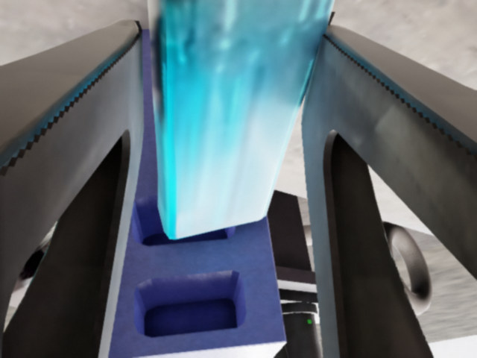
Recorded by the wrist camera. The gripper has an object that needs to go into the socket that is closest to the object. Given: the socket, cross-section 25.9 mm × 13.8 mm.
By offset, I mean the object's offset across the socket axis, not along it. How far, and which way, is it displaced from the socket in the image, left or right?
6.9 mm right

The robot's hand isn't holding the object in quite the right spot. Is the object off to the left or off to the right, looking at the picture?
It's off to the right.

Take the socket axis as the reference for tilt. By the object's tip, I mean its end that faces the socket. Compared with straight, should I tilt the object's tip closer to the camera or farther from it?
Farther from the camera.

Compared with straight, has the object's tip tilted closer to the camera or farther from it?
Closer to the camera.

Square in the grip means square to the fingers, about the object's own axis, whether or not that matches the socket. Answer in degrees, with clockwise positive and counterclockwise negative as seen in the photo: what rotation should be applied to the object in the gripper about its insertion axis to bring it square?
+18°

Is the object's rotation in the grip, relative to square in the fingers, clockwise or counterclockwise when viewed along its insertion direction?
Counterclockwise

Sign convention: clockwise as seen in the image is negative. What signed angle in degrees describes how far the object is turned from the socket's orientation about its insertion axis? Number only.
10

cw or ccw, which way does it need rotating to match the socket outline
cw

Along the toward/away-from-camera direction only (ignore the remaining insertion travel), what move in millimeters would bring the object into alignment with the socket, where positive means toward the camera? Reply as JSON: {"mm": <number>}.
{"mm": -3.2}

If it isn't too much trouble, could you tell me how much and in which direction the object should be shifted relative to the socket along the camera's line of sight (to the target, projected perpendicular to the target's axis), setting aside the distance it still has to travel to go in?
3.2 mm away from the camera

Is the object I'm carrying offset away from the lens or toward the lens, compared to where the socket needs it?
It's offset toward the lens.
